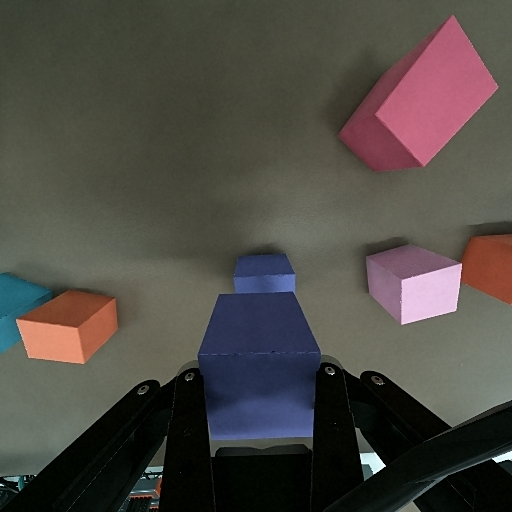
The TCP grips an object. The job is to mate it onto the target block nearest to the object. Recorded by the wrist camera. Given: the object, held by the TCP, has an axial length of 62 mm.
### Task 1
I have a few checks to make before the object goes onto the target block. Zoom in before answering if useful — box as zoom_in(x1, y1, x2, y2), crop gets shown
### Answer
zoom_in(100, 190, 350, 440)
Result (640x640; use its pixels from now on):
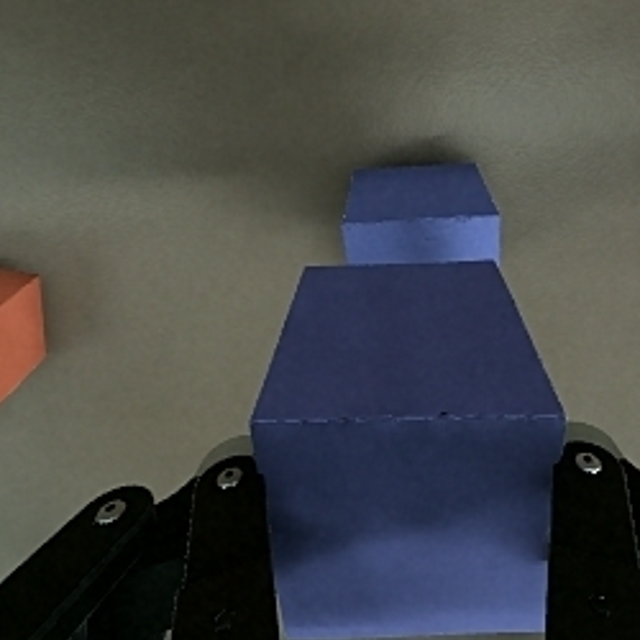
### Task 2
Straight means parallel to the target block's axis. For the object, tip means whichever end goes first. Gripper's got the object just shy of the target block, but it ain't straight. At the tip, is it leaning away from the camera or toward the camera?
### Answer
Away
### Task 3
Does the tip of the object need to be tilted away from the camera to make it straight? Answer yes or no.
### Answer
no
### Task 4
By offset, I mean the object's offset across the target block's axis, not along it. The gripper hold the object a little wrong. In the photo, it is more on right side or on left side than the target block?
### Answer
Left side
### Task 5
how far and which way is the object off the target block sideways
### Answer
9.5 mm left
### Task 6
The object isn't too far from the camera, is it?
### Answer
No, it isn't.
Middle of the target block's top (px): (424, 286)
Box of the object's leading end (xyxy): [303, 255, 494, 418]
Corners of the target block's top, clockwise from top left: (340, 225), (502, 214), (498, 339), (356, 349)
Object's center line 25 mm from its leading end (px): (405, 398)
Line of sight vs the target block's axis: 37 degrees
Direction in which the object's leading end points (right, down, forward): [-0.02, -0.26, 0.97]
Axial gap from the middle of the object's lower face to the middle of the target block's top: 34.2 mm
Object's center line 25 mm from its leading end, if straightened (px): (406, 407)
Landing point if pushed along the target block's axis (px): (400, 279)
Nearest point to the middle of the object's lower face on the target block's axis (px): (432, 349)
